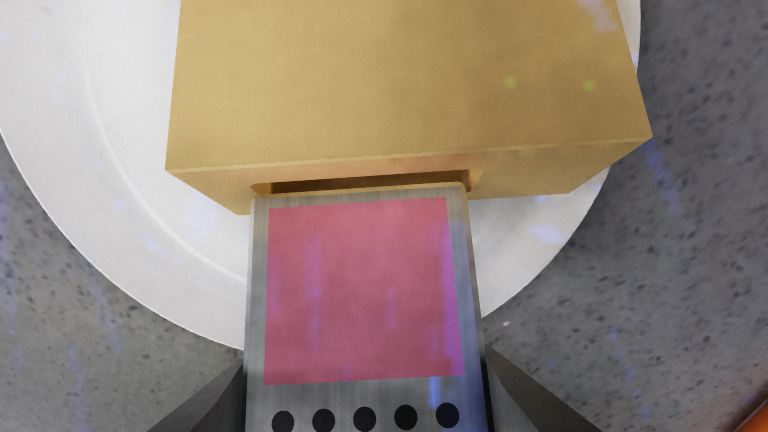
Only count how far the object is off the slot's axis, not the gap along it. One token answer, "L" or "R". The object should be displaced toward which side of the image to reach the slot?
R

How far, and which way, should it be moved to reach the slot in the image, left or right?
2.2 mm right

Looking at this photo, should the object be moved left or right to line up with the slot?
It should be moved right.

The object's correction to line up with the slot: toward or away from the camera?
Toward

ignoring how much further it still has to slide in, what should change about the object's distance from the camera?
make it closer
